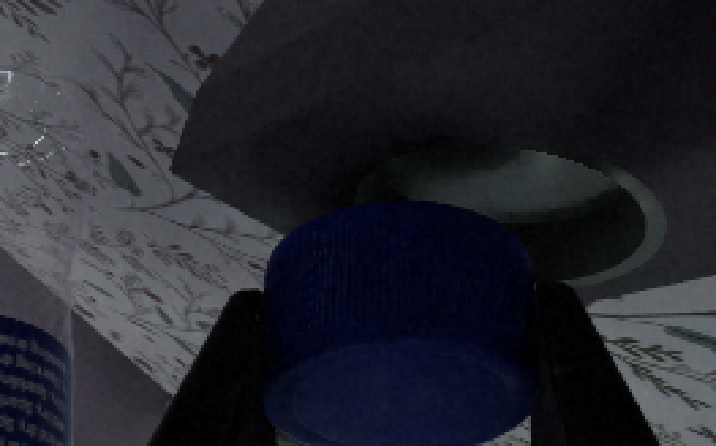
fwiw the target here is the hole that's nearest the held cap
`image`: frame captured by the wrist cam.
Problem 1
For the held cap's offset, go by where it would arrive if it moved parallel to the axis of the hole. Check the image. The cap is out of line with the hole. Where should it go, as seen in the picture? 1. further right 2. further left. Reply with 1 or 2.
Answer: 1

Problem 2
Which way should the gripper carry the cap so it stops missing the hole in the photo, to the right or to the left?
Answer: It should carry it to the right.

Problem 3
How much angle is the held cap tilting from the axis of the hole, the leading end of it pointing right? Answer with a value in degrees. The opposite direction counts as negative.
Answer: -8

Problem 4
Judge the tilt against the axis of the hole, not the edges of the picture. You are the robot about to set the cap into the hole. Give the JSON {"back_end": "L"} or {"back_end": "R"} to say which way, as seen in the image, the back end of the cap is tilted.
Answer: {"back_end": "R"}

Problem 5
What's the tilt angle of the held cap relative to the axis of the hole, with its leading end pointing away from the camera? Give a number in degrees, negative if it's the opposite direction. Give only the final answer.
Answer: 6

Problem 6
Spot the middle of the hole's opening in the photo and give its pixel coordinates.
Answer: x=496, y=221

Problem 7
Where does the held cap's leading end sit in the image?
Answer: x=398, y=276

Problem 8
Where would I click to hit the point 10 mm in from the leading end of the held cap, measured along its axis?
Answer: x=400, y=377

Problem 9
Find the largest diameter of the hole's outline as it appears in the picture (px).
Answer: 293 px

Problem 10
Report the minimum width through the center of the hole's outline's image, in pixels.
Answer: 136 px

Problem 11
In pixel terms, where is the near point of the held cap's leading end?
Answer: x=396, y=199

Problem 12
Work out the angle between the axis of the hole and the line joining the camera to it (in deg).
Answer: 66 degrees

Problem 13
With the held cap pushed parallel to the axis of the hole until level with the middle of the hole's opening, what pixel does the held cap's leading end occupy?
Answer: x=405, y=212
